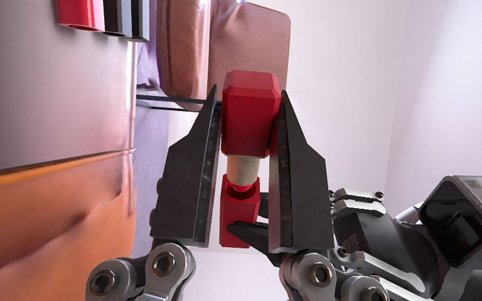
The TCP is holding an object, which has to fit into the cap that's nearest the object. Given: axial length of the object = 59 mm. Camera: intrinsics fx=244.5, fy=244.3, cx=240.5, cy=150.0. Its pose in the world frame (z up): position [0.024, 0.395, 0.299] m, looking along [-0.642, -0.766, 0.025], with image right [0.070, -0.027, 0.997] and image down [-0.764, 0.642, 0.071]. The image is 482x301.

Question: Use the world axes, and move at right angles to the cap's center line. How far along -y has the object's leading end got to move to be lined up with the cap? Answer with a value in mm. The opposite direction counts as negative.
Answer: 1.9
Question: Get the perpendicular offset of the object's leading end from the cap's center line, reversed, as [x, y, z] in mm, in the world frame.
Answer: [0.0, -1.9, 0.2]
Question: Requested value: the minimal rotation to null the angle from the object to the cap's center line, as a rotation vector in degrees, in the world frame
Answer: [0, 0, 1]
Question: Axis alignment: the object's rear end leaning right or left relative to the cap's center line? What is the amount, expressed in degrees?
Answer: 0°
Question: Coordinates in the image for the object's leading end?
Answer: x=240, y=187
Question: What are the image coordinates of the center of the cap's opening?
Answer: x=240, y=187
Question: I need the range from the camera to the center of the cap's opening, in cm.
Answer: 13.2 cm
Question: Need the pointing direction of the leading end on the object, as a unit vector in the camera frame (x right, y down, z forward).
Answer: [-0.07, 0.77, 0.63]
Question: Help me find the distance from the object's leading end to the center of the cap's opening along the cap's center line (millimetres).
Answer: 2.4 mm
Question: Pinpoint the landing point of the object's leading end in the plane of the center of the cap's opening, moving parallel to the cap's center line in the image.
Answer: x=240, y=190
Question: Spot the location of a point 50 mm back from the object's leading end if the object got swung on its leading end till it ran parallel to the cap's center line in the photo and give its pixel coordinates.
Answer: x=249, y=102
